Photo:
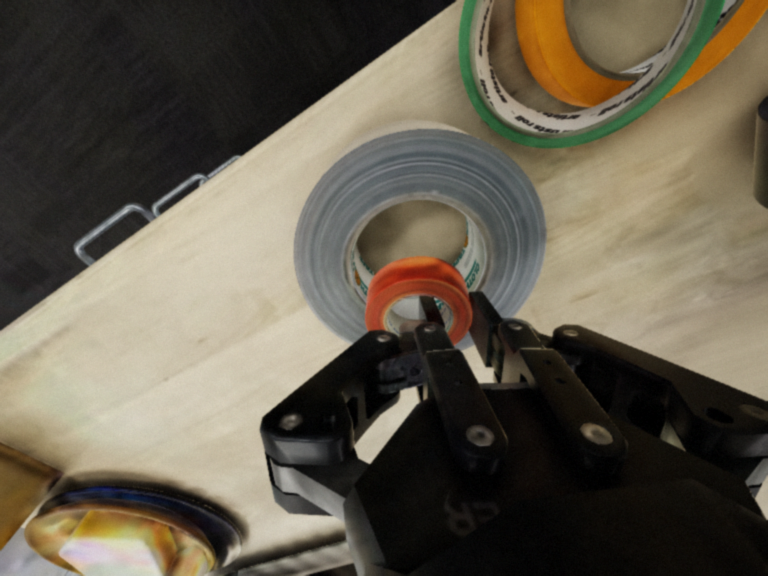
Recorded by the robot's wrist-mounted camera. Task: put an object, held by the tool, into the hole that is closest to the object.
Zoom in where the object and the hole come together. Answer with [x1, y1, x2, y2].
[270, 170, 520, 420]
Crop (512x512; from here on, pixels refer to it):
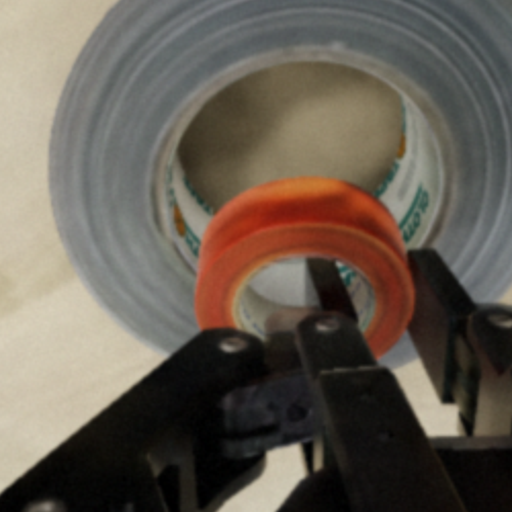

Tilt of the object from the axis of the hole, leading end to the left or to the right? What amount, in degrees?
Right, 2 degrees

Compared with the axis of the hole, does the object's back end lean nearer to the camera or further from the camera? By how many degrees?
Further, 5 degrees

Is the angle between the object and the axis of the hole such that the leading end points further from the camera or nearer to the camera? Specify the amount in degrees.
Nearer, 5 degrees

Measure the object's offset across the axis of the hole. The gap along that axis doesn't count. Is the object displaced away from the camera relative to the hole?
Yes

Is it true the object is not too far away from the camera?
No

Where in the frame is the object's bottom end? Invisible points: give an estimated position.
(300, 260)

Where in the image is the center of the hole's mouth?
(302, 199)

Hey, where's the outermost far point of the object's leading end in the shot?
(313, 331)

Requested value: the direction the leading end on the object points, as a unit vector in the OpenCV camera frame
[0.00, -0.61, 0.79]

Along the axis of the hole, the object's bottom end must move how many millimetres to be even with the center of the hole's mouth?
12.1 mm

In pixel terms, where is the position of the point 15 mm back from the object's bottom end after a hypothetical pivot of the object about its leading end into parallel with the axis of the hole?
(305, 294)

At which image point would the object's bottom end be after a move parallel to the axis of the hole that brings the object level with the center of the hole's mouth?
(296, 237)

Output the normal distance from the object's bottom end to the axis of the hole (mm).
12.2 mm
